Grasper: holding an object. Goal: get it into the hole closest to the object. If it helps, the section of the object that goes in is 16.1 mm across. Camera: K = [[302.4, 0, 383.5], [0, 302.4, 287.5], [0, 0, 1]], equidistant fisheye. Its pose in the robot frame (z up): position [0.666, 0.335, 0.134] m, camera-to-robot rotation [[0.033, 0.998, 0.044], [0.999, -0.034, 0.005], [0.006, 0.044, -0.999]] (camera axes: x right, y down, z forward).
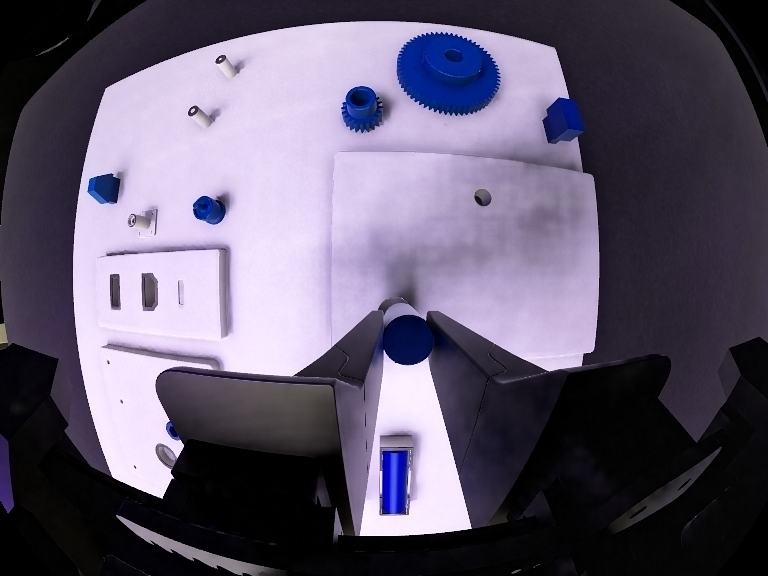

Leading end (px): (400, 320)
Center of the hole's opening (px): (395, 314)
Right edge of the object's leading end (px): (418, 320)
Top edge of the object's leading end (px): (400, 302)
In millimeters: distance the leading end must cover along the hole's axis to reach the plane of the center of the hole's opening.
Can't tell exactly when looking along the axis: roughly 0 to 15 mm. A look from the side would settle it.
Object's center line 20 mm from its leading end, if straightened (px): (403, 327)
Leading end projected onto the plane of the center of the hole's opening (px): (400, 319)
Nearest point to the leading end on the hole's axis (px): (395, 315)
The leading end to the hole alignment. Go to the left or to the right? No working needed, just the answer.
Left
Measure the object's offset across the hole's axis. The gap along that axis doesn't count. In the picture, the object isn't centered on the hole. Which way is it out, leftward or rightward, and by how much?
Rightward, 2.6 mm
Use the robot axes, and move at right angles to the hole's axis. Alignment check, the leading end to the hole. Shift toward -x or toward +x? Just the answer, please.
-x
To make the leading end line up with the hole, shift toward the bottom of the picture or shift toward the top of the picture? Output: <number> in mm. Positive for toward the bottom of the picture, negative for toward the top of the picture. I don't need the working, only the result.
-2.2
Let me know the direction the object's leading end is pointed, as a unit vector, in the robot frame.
[0.02, 0.01, -1.00]
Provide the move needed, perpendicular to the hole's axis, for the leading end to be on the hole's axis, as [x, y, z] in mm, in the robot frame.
[-2.3, -2.6, 0.0]
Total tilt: 1°
